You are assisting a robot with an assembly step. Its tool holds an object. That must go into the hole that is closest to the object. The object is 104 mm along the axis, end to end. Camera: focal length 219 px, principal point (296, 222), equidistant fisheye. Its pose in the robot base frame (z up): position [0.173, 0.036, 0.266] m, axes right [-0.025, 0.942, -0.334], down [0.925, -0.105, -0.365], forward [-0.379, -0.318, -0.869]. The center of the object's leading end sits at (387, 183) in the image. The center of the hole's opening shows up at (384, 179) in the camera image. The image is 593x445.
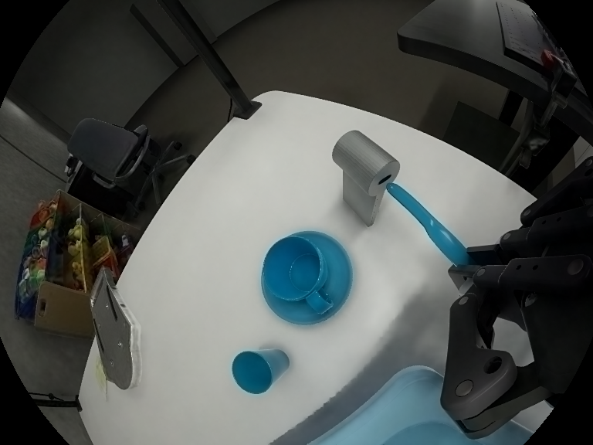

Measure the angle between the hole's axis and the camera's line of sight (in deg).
68 deg
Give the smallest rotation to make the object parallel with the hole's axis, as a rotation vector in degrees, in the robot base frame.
[-4, 6, 1]
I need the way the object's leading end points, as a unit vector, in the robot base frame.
[-0.83, -0.55, -0.13]
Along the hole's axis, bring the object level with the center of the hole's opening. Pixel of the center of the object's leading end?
(384, 180)
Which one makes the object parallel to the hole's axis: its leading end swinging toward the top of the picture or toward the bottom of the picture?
up
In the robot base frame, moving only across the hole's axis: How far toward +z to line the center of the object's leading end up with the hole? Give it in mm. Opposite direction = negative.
1.8
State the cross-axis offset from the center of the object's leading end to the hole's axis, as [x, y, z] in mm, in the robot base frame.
[-0.1, 0.2, 1.8]
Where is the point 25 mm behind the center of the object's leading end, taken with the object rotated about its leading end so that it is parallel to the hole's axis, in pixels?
(410, 205)
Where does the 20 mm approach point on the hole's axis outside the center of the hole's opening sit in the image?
(402, 196)
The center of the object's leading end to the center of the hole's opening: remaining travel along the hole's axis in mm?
3.7 mm
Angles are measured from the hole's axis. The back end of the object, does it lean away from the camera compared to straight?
No
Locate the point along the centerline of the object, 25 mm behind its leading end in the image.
(410, 203)
